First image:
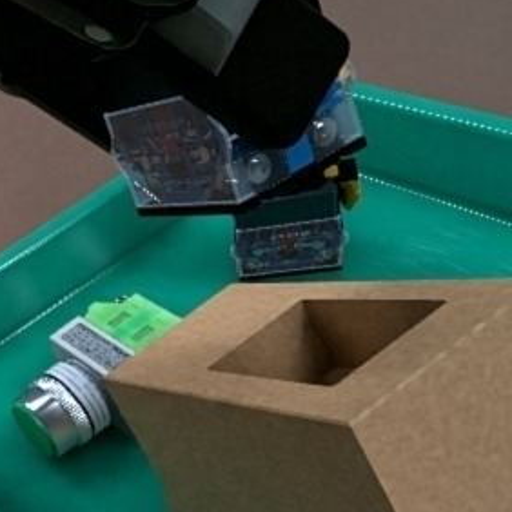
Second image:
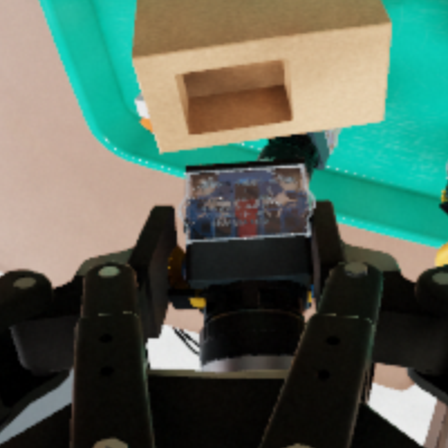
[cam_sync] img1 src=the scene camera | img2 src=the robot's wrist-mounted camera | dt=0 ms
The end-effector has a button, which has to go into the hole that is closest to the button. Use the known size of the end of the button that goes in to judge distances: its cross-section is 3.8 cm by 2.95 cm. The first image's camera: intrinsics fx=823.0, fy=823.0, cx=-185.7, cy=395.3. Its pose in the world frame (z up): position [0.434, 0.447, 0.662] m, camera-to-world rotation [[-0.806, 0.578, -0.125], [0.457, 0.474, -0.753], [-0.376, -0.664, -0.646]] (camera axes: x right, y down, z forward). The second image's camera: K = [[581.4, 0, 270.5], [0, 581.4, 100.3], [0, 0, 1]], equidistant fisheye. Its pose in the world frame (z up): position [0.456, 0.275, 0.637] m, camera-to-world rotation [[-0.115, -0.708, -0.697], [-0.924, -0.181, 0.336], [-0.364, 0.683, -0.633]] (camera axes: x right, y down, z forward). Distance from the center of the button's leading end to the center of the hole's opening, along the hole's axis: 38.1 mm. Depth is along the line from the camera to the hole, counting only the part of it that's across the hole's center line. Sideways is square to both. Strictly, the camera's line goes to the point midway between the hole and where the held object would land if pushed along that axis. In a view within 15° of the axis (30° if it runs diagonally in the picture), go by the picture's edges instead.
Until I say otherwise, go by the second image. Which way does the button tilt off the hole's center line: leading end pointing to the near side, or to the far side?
near side
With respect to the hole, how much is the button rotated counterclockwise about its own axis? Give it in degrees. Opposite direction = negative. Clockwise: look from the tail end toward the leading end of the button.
-1
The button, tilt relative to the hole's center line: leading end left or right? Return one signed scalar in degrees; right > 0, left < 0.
4
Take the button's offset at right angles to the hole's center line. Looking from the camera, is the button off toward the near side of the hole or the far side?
Far side
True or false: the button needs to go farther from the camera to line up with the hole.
False
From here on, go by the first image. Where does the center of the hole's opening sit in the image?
[315, 338]
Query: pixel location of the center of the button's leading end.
[243, 185]
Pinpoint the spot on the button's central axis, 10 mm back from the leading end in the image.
[229, 140]
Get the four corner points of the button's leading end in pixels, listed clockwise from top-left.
[139, 217], [242, 160], [367, 146], [245, 215]
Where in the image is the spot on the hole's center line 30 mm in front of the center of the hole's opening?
[254, 222]
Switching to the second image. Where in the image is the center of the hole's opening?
[236, 98]
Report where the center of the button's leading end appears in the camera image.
[248, 187]
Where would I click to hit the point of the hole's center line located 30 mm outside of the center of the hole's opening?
[245, 163]
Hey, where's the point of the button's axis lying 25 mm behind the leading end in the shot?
[251, 261]
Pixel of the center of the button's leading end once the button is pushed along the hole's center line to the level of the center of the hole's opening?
[237, 102]
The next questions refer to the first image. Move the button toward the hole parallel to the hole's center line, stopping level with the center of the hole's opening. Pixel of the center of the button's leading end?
[320, 334]
